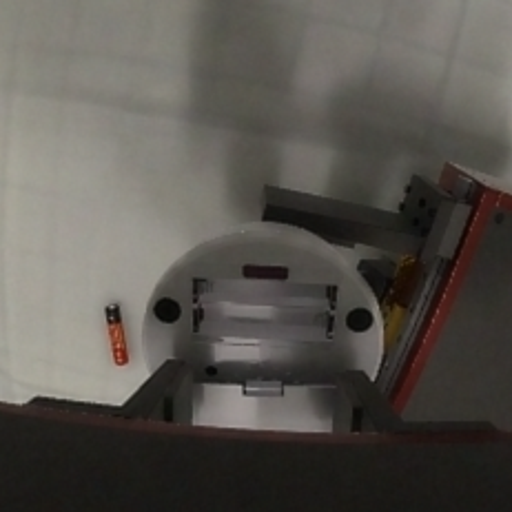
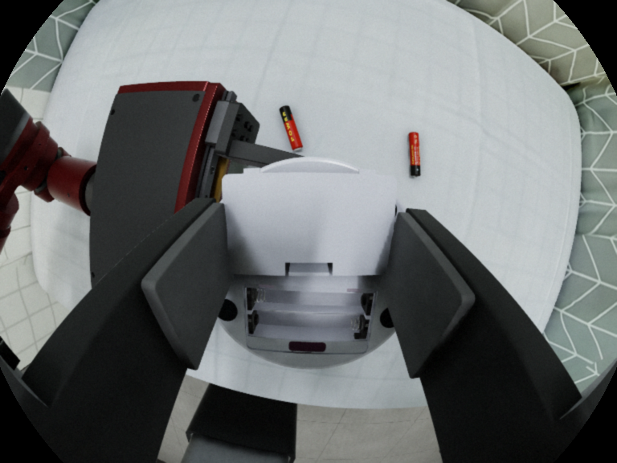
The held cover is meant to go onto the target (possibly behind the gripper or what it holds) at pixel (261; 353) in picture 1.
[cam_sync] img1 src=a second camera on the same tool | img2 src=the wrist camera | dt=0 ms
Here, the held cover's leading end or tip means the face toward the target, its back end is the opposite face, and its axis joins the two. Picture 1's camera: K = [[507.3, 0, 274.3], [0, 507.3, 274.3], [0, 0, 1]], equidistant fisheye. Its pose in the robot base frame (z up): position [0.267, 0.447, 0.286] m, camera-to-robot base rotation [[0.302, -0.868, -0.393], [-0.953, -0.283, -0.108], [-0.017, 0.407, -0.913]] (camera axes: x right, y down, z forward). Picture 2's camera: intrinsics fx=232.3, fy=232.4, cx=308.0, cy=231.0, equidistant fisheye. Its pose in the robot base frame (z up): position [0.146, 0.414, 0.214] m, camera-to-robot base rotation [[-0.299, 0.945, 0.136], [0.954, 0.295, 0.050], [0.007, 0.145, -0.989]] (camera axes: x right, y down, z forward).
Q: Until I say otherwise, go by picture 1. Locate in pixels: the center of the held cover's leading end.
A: (264, 382)
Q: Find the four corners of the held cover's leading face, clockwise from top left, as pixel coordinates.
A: (246, 379), (281, 380), (281, 386), (246, 385)
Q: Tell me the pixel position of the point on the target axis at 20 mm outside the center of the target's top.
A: (258, 387)
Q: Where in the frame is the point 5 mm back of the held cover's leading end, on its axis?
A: (263, 390)
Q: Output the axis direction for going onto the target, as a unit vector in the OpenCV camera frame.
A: [0.02, -0.41, 0.91]
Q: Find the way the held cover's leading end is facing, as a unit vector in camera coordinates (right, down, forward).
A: [0.02, -0.31, 0.95]
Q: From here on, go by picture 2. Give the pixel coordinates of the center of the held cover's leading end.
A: (308, 258)
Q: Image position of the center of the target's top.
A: (311, 280)
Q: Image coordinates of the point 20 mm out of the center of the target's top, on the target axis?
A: (313, 304)
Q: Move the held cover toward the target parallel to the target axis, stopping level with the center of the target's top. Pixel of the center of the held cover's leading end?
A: (308, 254)
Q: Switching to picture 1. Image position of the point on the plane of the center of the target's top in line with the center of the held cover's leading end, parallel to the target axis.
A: (264, 375)
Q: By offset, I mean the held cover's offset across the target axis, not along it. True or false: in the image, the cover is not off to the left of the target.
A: True
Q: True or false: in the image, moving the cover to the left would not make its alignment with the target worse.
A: True
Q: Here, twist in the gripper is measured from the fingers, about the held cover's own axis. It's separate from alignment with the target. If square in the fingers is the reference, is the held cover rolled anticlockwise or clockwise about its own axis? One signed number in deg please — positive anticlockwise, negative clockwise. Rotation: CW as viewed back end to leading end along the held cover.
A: 2.5
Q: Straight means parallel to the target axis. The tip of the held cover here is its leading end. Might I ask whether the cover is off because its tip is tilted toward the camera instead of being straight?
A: No
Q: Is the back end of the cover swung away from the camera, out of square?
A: No
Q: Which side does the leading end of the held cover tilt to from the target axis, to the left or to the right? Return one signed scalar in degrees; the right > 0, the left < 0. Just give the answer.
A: 0.4
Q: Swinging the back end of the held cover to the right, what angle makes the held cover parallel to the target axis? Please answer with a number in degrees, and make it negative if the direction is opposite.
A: 0.4
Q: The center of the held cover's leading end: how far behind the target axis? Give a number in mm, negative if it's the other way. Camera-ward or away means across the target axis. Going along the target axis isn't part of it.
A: 9.2
